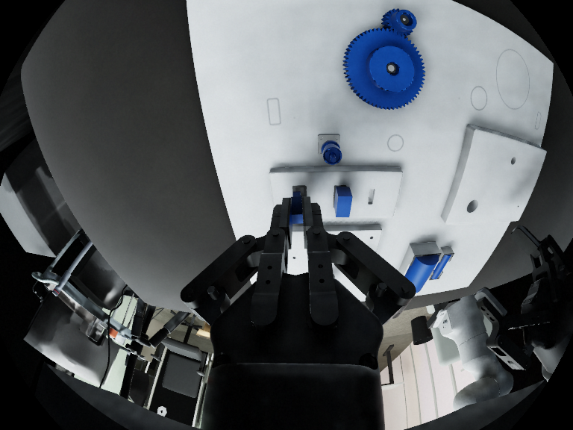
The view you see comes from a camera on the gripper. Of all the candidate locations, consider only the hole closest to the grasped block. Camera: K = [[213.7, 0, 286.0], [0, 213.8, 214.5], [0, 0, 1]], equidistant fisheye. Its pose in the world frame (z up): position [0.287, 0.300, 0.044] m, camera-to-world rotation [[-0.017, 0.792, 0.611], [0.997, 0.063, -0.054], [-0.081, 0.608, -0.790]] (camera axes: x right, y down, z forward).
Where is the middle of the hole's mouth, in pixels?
[299, 197]
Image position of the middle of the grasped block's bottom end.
[297, 199]
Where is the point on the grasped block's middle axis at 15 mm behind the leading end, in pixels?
[297, 210]
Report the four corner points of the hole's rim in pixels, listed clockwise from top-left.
[295, 187], [303, 187], [304, 206], [296, 206]
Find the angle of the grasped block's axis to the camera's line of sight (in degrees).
36 degrees
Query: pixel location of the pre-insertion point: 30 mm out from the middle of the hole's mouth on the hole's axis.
[298, 218]
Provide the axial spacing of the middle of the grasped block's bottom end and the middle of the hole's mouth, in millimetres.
1.8 mm
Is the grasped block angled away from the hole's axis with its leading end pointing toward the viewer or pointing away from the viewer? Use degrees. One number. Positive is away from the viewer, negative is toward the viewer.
-3
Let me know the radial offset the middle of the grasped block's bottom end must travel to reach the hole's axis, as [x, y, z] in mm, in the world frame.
[-1.7, 2.1, 0.0]
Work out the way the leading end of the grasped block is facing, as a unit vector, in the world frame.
[-0.04, -0.05, -1.00]
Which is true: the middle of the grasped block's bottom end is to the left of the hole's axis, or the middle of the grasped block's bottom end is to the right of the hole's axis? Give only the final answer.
Left
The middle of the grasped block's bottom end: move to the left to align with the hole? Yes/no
No
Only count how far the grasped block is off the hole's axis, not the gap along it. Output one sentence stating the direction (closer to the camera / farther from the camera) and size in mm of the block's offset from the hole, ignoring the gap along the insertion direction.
The block is 1.8 mm farther from the camera.
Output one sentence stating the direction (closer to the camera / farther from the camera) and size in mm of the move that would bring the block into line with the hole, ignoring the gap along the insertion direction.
Move it 1.8 mm closer to the camera.
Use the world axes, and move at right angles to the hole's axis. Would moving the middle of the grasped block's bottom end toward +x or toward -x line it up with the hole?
-x
